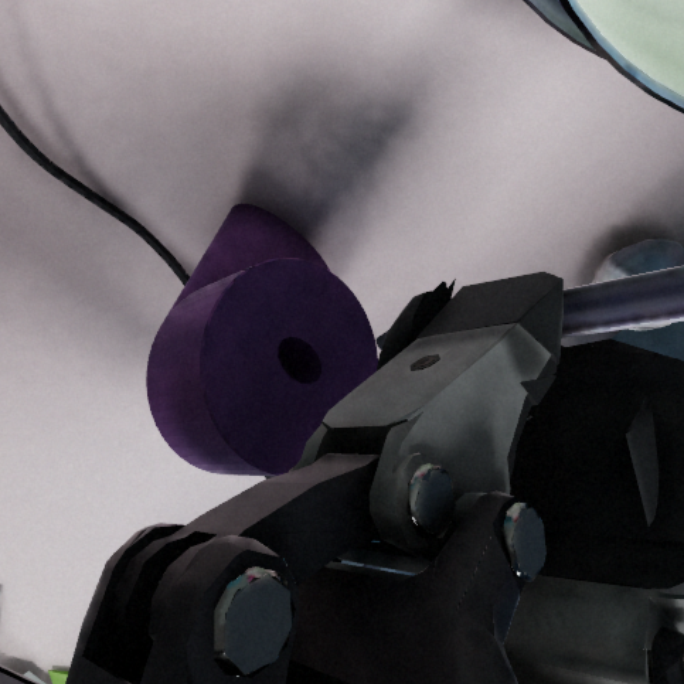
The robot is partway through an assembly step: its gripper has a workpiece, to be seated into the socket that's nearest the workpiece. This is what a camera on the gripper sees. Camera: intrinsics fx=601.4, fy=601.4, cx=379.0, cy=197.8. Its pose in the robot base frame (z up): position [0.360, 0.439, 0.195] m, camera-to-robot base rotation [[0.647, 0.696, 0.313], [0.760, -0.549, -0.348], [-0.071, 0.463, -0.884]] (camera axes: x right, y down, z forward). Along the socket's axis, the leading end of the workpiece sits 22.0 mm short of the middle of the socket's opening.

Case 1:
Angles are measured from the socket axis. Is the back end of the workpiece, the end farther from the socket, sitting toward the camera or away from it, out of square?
Away from it
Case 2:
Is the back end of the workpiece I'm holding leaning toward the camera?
No.
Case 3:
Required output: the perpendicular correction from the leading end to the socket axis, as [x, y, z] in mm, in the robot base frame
[-6.6, -2.7, 5.8]
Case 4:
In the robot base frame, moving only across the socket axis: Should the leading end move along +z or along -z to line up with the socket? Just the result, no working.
+z
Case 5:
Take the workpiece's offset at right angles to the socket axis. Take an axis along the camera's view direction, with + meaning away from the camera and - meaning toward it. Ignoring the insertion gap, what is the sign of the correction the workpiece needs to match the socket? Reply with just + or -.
-
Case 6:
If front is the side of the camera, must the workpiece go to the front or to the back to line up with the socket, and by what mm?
To the front, 9.2 mm.
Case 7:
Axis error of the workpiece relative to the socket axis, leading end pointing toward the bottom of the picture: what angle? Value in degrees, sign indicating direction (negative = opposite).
-1
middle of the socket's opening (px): (300, 360)
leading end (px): (382, 344)
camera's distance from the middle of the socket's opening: 16.3 cm
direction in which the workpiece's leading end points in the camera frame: [-0.70, 0.28, 0.66]
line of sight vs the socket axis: 35°
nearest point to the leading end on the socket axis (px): (353, 349)
